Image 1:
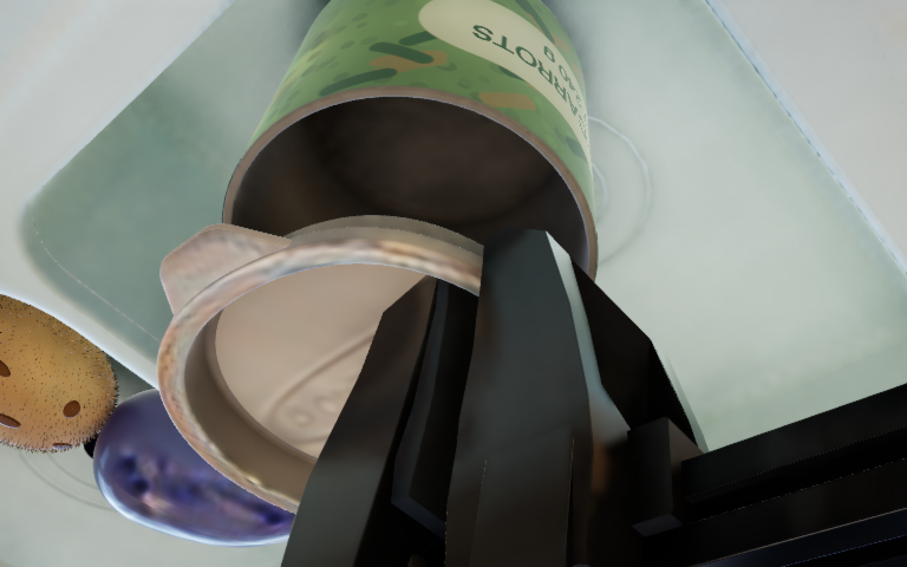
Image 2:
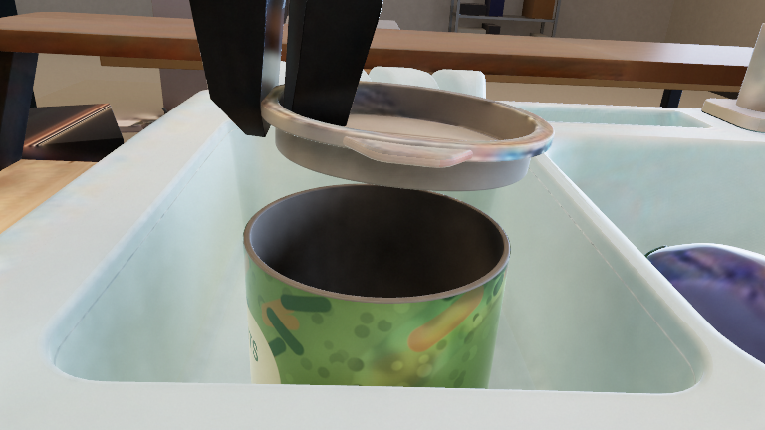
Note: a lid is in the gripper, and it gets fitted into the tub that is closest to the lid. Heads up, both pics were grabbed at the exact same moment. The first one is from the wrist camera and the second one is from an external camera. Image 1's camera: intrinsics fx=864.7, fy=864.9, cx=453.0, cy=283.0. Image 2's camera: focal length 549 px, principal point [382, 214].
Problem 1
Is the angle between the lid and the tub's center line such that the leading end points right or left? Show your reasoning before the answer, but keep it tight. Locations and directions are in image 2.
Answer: Leading end at [401, 150]
10 mm back along its center line: [407, 106]
If it were straight, that would be at [404, 106]
The difference has a component of 2.6 px right
At about 4.51 px/mm, that's 2.6 / 4.51 = 0.6 mm
Its rear end leans asin(0.6 / 10) = 3° that way, so its leading end points left
Final answer: Left

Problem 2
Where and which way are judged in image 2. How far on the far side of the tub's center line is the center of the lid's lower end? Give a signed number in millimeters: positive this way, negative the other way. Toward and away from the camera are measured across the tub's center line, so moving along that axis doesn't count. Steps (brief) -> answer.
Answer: Image 2: leading end at [401, 150], tub at [377, 229]
Image 1: leading end at [384, 362], tub at [408, 259]
Let g be the gap along the axis, d the offset away from image 2's camera, and s the offset to the right in image 2
s ≈ 4.5 mm
In image 2 it looks 18.5 mm out along the axis: 0.9 g + 0.43 d - 0.01 s = 18.5
In image 1 it looks -0.5 mm across the axis (right is positive): 0.75 d - 0.66 s = -0.5
Solving: g = 19.0 mm, d = 3.3 mm
Final answer: 3.3

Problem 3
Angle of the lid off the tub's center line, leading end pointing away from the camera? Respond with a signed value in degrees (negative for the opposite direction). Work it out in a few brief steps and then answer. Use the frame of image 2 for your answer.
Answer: If it were straight, the lid would be seen about 73° from end-on
It's seen about 75° from end-on
Its rear end leans 75 - 73 = 2° away from the camera, so its leading end points toward the camera
Final answer: -2

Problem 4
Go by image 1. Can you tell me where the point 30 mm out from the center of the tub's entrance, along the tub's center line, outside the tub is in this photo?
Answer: [381, 389]

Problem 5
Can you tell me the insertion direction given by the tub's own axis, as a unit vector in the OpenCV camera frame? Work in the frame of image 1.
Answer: [0.08, -0.62, 0.78]

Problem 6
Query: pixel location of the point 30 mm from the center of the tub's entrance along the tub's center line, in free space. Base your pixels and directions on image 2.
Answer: [384, 104]

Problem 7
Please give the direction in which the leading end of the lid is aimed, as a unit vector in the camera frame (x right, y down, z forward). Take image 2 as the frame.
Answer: [-0.11, 0.92, 0.38]

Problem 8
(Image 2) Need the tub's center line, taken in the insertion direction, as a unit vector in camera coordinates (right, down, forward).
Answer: [-0.05, 0.91, 0.41]

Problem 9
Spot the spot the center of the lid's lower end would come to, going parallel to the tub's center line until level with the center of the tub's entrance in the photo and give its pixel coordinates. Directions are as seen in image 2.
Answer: [396, 224]

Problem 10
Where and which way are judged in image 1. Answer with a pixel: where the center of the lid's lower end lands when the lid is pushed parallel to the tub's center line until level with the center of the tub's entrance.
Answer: [400, 284]
